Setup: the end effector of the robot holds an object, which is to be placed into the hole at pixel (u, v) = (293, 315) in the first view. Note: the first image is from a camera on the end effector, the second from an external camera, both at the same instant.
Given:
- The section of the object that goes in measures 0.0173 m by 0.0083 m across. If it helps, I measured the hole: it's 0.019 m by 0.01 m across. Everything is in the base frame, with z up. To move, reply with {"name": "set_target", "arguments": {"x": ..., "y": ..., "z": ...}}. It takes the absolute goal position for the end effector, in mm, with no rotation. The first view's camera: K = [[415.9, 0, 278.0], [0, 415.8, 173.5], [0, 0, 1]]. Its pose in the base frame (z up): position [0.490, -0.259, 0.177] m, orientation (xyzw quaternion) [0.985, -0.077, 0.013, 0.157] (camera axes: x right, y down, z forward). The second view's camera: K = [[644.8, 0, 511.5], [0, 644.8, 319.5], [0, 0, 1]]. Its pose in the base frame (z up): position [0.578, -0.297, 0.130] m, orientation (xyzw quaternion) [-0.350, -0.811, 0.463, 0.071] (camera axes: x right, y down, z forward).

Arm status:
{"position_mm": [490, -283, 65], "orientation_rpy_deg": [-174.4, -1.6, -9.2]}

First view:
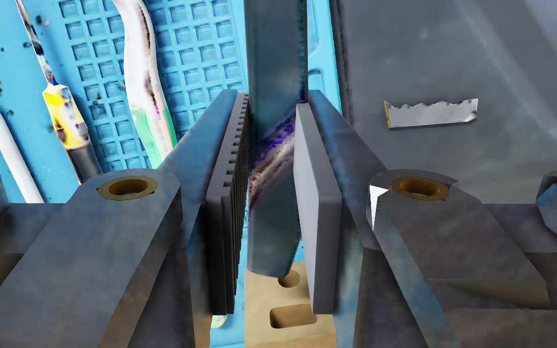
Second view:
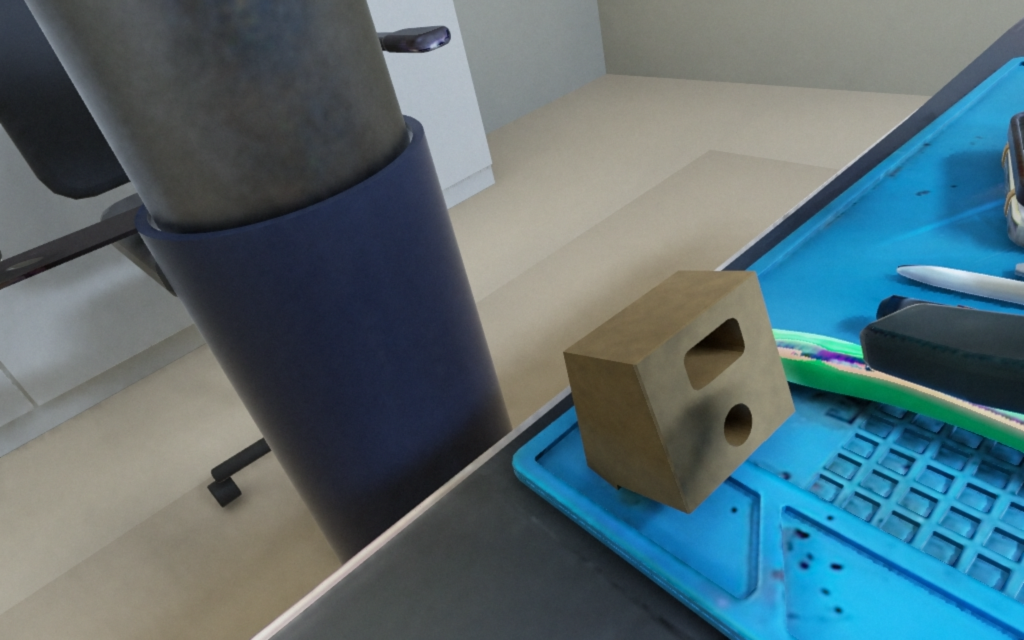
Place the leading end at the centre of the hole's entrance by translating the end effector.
{"name": "set_target", "arguments": {"x": 494, "y": -313, "z": 50}}
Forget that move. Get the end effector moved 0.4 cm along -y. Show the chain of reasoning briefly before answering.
Now at [490, -283, 65]
Move by [0, -4, 0]
x: 490 + 0 = 490
y: -283 - 4 = -287
z: 65 + 0 = 65
=> {"name": "set_target", "arguments": {"x": 490, "y": -287, "z": 65}}
